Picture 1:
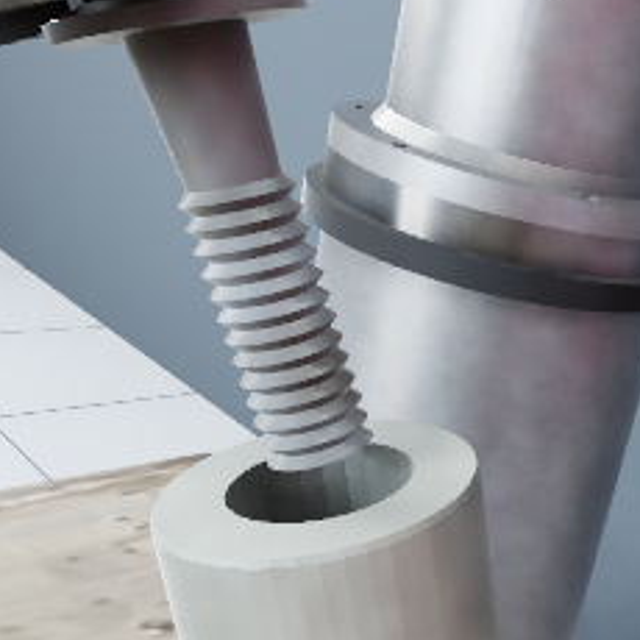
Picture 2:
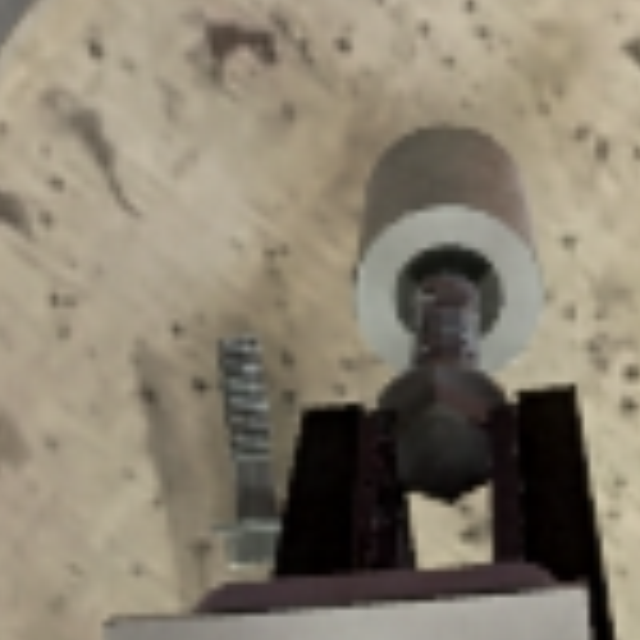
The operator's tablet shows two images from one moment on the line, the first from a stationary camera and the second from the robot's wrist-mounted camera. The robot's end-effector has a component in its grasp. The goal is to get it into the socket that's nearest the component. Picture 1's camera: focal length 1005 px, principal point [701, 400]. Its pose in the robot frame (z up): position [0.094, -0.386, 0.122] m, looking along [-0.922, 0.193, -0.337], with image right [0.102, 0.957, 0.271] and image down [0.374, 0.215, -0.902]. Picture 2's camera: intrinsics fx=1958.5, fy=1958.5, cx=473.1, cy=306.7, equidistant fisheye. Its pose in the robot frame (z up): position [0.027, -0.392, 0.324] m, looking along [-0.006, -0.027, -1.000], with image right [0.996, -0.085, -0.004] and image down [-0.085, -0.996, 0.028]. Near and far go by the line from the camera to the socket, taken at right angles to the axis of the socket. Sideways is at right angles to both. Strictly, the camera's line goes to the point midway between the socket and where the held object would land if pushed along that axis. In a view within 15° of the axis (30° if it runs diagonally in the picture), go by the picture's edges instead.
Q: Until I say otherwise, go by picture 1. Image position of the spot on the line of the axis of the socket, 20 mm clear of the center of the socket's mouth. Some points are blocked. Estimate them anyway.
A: [273, 218]
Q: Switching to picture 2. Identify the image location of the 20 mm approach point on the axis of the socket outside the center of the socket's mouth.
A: [450, 352]
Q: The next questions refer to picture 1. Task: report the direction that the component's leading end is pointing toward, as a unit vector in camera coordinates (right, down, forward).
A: [0.16, 0.92, 0.36]
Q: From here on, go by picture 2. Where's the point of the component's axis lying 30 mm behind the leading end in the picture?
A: [443, 423]
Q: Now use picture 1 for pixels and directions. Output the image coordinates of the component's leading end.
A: [321, 447]
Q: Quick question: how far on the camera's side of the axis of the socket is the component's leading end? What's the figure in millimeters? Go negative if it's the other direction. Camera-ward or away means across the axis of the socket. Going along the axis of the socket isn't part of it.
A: -0.1
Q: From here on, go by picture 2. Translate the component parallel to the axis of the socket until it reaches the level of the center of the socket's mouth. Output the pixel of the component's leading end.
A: [446, 294]
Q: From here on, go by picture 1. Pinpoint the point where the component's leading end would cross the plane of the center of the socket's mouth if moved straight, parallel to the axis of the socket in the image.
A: [326, 477]
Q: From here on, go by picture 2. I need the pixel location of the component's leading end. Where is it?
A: [446, 301]
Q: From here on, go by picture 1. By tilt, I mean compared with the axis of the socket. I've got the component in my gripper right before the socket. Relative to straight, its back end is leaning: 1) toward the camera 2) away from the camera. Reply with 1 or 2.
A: 2
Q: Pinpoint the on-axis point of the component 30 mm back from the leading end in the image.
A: [184, 28]
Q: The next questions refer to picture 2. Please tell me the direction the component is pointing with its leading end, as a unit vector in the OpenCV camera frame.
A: [0.00, -0.45, 0.90]
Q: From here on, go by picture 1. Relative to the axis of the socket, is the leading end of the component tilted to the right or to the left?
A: Right
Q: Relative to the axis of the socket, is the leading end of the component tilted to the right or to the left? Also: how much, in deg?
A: Right, 7°
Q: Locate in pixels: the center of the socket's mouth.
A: [321, 479]
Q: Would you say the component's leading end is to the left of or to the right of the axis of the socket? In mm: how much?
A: Right, 0.4 mm
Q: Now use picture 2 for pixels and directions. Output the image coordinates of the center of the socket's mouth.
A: [448, 297]
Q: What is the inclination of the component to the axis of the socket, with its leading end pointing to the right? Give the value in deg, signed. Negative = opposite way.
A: 1
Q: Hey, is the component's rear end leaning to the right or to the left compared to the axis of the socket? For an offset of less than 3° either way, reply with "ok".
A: ok
